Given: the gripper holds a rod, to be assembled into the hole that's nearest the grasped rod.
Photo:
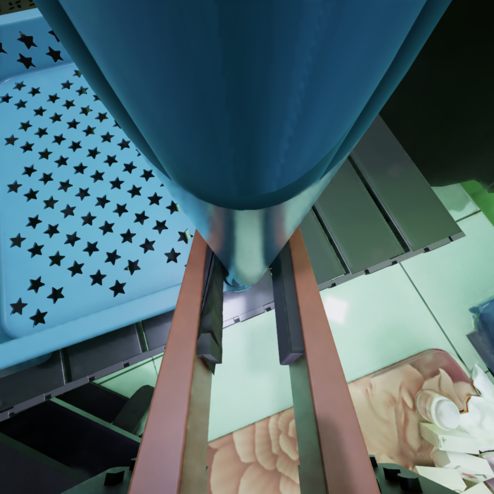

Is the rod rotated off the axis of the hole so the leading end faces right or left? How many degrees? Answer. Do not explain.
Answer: 0°

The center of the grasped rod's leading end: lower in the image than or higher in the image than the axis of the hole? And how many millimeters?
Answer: Lower, 0.7 mm

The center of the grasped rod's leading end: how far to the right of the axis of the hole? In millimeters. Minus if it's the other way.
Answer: 5.8

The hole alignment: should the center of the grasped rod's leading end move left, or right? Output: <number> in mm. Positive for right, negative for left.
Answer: -5.8
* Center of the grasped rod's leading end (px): (247, 270)
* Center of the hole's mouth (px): (236, 269)
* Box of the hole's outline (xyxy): [219, 252, 254, 286]
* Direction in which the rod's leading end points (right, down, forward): [0.00, 0.25, 0.97]
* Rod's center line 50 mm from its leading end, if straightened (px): (247, 244)
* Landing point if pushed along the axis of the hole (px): (247, 270)
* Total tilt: 1°
